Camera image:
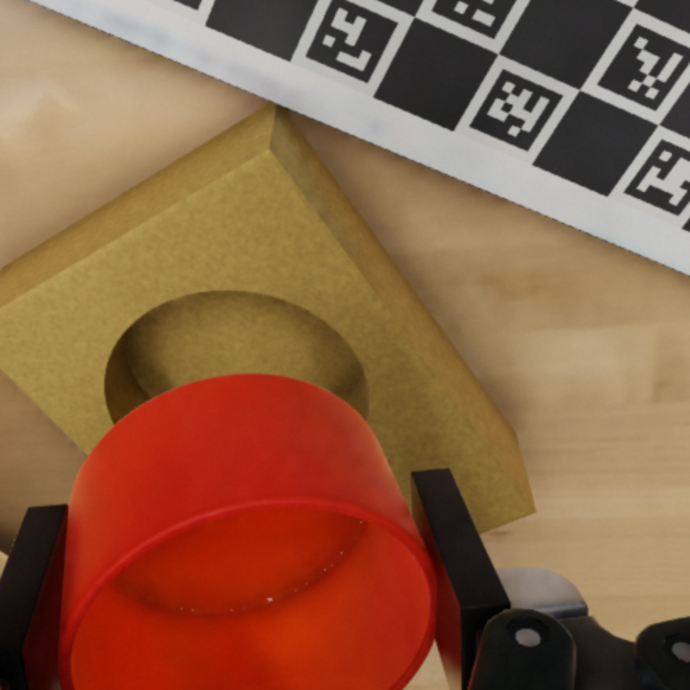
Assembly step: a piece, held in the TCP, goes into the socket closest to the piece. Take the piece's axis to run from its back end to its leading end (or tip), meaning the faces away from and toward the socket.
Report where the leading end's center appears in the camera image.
x=229, y=495
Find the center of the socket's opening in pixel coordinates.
x=236, y=400
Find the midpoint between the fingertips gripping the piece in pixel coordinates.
x=245, y=515
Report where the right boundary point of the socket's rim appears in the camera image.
x=367, y=420
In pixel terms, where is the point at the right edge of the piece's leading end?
x=375, y=489
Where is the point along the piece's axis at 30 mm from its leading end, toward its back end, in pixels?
x=255, y=629
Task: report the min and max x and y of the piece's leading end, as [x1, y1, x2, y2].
[73, 368, 377, 604]
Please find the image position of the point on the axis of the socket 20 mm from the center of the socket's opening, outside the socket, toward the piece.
x=226, y=463
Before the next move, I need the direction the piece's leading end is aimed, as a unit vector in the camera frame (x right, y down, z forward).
[-0.19, -0.42, 0.89]
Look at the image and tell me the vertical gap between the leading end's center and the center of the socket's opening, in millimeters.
36.4 mm
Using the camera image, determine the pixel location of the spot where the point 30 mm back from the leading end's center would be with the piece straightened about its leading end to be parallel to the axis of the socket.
x=209, y=637
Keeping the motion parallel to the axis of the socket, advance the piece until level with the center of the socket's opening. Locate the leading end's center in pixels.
x=247, y=372
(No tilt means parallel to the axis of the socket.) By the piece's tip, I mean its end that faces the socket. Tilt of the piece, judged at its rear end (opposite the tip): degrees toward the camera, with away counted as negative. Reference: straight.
5°
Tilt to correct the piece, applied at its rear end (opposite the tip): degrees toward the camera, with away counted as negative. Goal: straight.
-5°
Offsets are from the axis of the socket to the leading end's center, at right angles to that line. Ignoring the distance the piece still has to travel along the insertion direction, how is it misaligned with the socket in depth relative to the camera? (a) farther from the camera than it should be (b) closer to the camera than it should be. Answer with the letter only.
b
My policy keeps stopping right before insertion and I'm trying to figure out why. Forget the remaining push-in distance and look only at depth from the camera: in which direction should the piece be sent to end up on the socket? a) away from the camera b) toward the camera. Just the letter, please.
a
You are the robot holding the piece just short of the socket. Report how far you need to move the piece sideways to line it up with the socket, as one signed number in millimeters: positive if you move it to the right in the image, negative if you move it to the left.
-1.7 mm
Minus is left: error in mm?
1.7 mm
